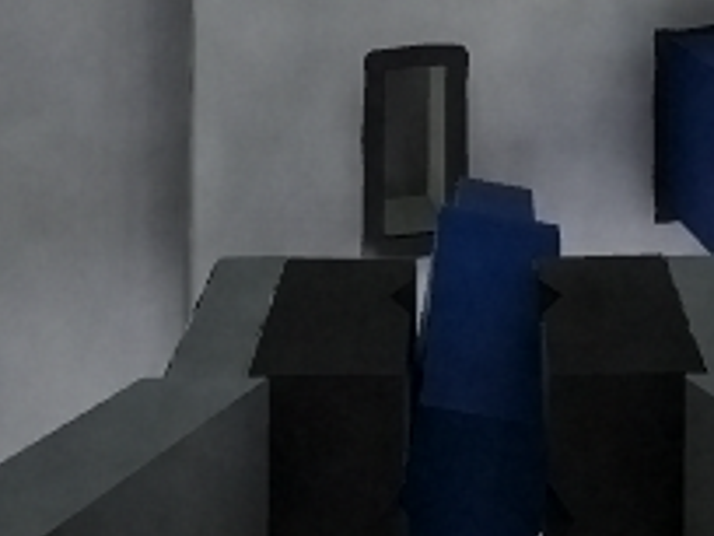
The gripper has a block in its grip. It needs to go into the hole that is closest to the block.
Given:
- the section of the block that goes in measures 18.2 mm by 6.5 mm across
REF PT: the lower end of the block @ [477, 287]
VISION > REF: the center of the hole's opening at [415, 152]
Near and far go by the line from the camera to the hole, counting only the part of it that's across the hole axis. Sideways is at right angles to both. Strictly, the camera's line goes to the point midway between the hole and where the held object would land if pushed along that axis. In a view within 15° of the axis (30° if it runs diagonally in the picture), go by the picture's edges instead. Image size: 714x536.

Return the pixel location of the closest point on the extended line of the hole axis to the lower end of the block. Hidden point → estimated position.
[482, 288]
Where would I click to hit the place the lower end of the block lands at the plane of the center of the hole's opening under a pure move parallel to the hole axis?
[411, 151]
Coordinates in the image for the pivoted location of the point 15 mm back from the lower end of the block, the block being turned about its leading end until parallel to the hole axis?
[526, 389]
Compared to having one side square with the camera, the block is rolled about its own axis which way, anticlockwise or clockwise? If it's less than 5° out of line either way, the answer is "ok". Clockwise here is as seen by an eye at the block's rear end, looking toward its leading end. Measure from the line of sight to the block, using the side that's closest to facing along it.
clockwise
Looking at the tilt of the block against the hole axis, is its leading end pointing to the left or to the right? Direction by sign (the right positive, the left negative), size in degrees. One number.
13
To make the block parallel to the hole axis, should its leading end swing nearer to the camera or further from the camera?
nearer
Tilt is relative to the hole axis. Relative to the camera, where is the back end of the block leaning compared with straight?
Toward the camera
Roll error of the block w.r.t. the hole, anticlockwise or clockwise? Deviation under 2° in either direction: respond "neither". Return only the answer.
clockwise
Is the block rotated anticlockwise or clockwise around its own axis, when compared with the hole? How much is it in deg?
10° clockwise
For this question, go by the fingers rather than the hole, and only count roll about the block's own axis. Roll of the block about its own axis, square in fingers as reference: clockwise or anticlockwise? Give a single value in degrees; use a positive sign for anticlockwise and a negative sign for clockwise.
-10
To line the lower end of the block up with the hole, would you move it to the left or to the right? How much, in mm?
0.4 mm right
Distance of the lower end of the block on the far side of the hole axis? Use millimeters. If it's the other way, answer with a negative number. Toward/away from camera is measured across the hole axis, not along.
-0.3
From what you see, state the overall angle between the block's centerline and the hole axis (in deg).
14
